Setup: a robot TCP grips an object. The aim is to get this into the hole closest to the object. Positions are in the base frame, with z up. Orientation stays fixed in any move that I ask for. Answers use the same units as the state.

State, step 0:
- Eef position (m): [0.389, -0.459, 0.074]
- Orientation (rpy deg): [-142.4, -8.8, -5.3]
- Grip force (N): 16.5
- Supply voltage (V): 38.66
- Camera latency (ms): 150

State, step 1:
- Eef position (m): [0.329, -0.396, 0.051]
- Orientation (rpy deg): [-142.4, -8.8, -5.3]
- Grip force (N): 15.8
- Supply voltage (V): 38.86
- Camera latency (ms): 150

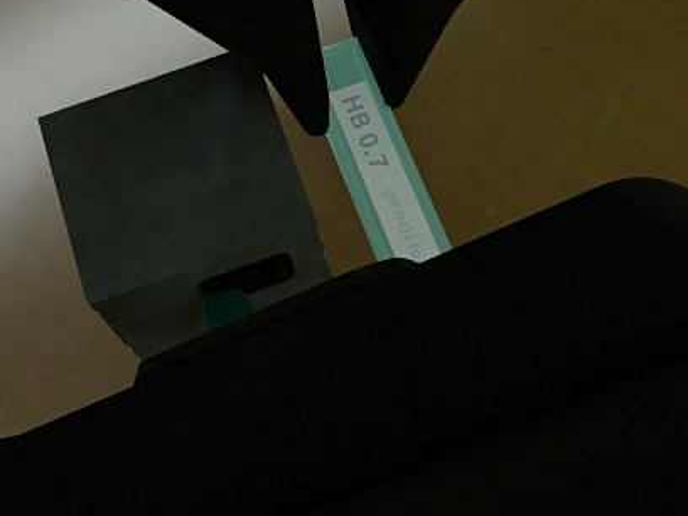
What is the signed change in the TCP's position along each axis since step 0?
[-0.060, 0.063, -0.023]
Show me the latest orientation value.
[-142.4, -8.8, -5.3]
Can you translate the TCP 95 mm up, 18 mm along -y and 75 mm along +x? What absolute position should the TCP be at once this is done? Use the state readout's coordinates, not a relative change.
[0.404, -0.414, 0.146]
